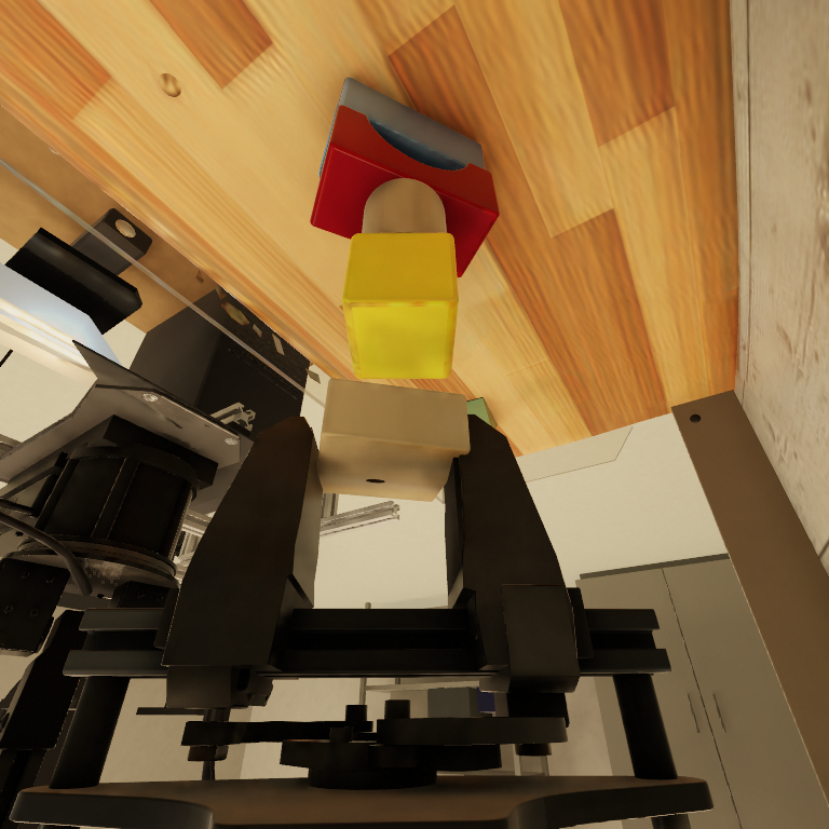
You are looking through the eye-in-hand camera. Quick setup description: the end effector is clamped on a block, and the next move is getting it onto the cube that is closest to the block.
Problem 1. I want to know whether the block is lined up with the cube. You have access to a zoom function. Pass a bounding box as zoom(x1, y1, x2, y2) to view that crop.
zoom(180, 250, 470, 540)
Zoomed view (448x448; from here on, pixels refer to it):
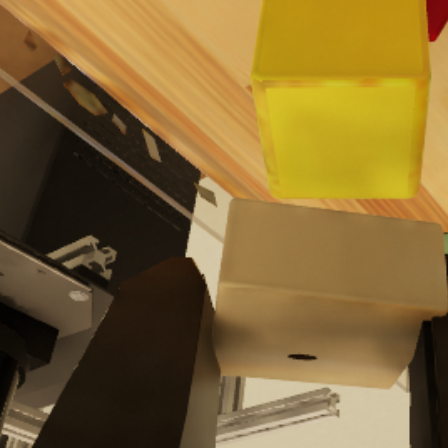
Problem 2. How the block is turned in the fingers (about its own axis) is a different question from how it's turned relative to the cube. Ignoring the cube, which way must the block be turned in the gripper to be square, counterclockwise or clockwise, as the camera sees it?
It must be turned counterclockwise in the gripper.
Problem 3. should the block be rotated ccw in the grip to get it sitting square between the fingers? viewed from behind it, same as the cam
yes
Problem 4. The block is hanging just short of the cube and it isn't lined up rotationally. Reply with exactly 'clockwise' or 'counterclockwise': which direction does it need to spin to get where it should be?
counterclockwise
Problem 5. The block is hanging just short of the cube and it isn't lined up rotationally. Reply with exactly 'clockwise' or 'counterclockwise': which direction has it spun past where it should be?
clockwise
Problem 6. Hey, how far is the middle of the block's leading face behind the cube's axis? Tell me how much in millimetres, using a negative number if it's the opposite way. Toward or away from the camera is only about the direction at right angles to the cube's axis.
-0.2
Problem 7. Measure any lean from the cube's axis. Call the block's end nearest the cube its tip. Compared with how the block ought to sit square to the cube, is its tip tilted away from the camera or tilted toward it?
Toward it
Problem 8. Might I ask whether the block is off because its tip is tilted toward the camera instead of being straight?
Yes
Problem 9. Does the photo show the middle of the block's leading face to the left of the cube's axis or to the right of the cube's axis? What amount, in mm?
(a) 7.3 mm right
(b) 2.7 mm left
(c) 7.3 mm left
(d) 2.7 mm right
b
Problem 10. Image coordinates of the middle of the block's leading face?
(321, 261)
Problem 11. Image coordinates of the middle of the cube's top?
(342, 149)
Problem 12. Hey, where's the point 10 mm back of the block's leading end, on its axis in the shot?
(319, 321)
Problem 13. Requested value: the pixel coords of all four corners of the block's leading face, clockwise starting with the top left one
(230, 194), (443, 221), (389, 312), (217, 296)
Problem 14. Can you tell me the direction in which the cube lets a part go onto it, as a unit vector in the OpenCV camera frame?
[0.01, -0.82, 0.58]
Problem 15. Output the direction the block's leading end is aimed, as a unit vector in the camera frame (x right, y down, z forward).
[-0.01, -0.86, 0.52]
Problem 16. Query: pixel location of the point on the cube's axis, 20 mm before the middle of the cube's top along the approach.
(339, 242)
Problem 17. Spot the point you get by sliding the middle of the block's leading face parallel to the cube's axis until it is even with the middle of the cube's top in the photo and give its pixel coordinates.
(326, 147)
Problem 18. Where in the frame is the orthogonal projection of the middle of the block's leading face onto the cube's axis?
(338, 263)
